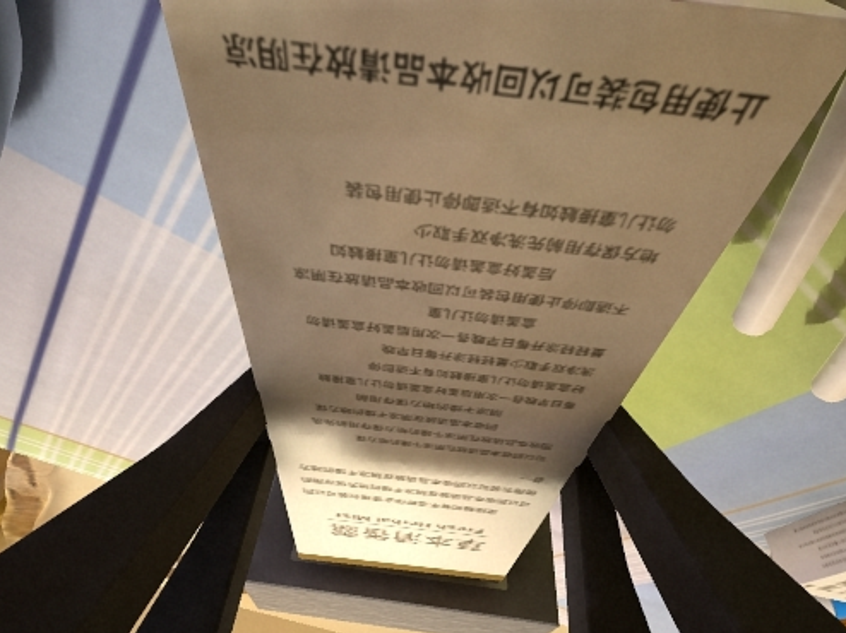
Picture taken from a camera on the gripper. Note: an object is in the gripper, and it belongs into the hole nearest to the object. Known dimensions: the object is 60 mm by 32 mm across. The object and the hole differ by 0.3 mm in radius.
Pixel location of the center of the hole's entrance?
(405, 516)
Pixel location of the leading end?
(405, 516)
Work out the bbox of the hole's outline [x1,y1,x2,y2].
[299, 457, 498, 583]
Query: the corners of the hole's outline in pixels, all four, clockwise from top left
(324, 457), (497, 481), (498, 583), (299, 556)
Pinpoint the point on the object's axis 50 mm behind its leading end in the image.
(420, 430)
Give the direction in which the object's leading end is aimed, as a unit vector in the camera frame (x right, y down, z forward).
[-0.08, 0.70, 0.71]
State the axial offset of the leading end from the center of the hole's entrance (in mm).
4.5 mm
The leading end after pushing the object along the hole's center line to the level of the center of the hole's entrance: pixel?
(404, 521)
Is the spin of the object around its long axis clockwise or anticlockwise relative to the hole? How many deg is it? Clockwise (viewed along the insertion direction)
Anticlockwise, 1°
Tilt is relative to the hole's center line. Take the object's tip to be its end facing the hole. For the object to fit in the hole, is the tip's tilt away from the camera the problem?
No
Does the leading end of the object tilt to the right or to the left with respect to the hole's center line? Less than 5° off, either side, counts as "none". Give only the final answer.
none
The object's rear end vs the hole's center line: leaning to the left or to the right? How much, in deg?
Left, 1°
